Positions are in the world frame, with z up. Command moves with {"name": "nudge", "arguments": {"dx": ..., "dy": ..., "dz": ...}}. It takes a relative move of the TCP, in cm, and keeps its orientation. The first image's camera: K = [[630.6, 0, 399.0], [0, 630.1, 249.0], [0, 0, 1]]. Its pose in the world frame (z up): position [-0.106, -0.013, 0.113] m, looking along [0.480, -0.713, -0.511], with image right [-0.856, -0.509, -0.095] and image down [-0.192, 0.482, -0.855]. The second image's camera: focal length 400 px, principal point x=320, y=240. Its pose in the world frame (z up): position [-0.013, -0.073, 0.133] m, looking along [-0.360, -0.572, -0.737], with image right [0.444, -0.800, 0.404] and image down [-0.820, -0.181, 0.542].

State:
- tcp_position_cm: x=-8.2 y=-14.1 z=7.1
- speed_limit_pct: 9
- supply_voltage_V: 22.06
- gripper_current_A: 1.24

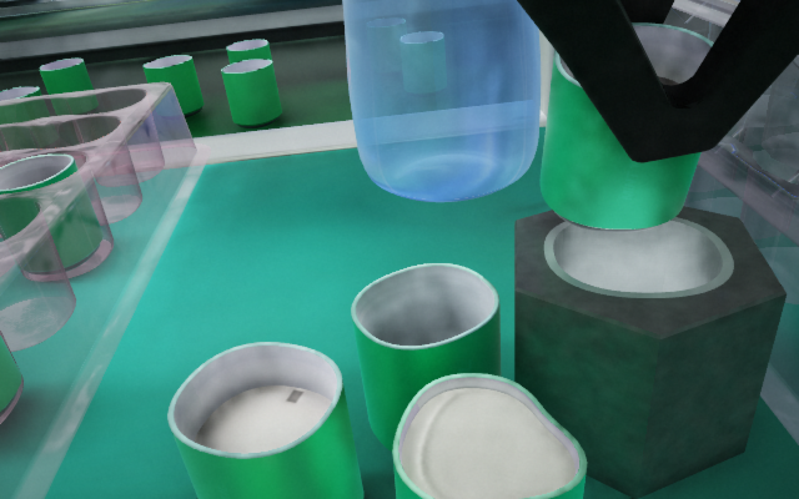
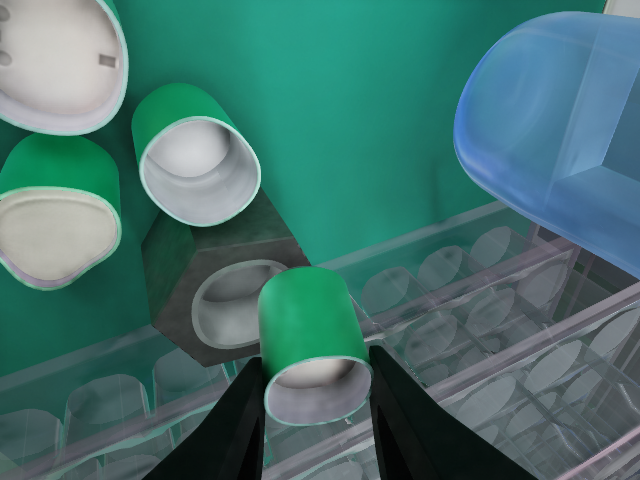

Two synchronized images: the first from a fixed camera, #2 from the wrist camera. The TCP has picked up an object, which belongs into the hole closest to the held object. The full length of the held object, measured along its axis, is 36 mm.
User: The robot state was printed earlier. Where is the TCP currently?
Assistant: x=-8.2 y=-14.1 z=7.1
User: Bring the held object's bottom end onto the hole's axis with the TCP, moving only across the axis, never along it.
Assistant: {"name": "nudge", "arguments": {"dx": -1.0, "dy": 1.4, "dz": 0.0}}
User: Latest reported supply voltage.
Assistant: 22.06 V
